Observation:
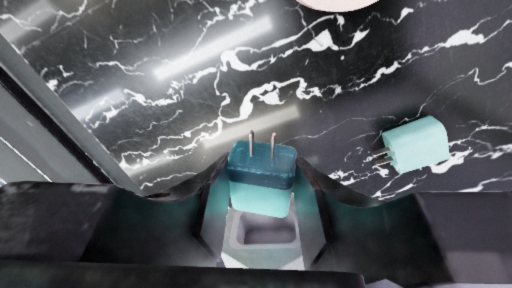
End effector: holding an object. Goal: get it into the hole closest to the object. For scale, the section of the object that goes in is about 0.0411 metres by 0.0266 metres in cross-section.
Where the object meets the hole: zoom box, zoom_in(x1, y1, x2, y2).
zoom_in(160, 80, 350, 270)
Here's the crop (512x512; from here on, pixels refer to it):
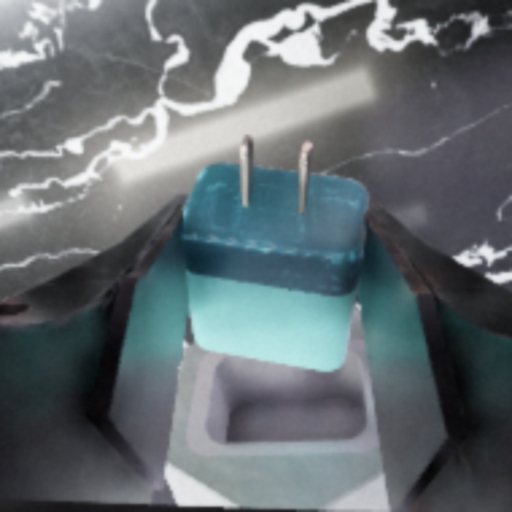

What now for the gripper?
Tilt the object's rear end 7.5 degrees to the left and 7.7 degrees away from the viewer, pivoting on its leading end. Turn it 8.6 degrees anticlockwise, as seen from its rear end. Move the object 2 mm toward the viewer. Then slide it straight in.

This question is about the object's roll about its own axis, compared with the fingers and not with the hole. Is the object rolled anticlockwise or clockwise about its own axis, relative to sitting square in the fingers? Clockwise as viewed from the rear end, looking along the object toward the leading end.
Clockwise

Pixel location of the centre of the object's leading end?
[274, 325]

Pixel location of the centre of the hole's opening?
[285, 393]

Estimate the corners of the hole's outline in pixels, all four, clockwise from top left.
[217, 355], [360, 347], [369, 439], [202, 444]

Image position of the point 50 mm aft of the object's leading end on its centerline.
[275, 185]

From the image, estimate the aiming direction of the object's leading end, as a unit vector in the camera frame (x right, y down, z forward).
[0.01, 0.78, 0.62]

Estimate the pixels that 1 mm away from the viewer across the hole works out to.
2.9

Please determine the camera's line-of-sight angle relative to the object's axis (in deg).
37.0 degrees

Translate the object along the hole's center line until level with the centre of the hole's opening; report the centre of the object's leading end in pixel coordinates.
[286, 386]
